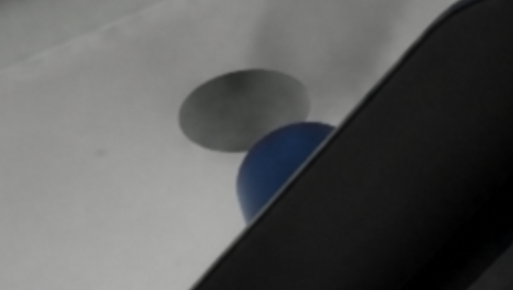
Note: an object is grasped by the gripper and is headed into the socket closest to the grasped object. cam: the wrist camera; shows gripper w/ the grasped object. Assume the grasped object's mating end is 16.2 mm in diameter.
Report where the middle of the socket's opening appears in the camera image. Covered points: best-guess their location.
(245, 112)
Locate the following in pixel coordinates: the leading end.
(301, 179)
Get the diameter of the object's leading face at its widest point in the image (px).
134
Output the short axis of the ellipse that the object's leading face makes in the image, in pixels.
112
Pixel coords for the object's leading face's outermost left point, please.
(236, 194)
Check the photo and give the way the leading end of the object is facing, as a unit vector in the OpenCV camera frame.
[-0.19, -0.51, 0.84]
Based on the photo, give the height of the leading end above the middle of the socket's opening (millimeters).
12.6
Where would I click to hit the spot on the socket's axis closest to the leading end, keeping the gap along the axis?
(260, 194)
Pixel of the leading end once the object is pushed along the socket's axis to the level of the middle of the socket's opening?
(285, 97)
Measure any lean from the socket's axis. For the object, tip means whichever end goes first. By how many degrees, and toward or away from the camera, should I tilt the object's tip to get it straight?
24 degrees, toward the camera.
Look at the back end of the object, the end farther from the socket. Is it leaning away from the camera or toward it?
Toward it
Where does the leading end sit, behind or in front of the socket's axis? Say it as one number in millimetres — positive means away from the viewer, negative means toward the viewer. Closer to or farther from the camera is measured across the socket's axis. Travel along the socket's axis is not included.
-1.7
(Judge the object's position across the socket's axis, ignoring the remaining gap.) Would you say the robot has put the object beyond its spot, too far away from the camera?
No
